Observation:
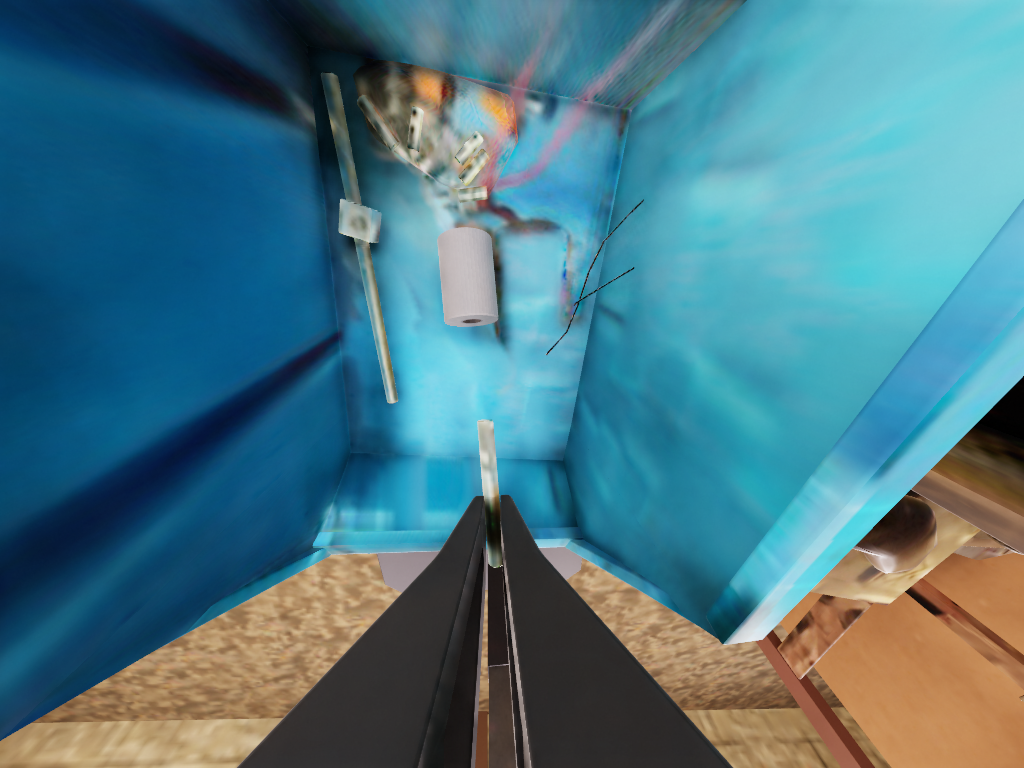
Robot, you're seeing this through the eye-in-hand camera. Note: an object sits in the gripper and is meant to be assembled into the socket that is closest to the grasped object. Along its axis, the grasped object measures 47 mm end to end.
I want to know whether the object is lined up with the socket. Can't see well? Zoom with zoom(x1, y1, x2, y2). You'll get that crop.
zoom(350, 180, 670, 500)
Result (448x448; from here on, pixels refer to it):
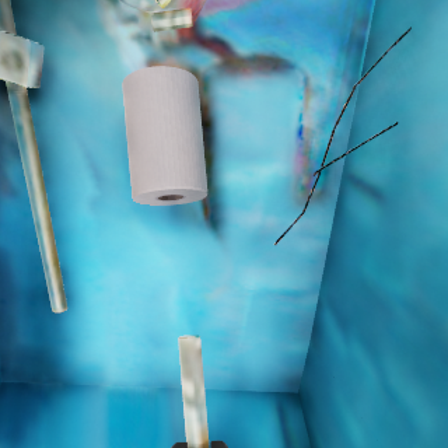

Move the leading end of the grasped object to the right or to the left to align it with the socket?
Left

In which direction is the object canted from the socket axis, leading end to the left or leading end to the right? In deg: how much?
0 degrees

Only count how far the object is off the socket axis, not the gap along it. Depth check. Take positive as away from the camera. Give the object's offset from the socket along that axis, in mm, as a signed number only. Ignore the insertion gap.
-6

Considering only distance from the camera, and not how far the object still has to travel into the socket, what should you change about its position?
Move it farther from the camera
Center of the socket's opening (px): [170, 197]
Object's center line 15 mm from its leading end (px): [194, 399]
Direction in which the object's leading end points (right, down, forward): [-0.08, -1.00, 0.01]
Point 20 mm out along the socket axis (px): [177, 278]
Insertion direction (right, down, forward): [-0.09, -1.00, 0.00]
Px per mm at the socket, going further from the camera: 0.9

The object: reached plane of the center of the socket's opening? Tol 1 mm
No
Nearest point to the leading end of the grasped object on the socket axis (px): [182, 333]
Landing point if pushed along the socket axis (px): [176, 191]
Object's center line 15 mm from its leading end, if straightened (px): [194, 399]
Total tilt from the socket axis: 1 degree
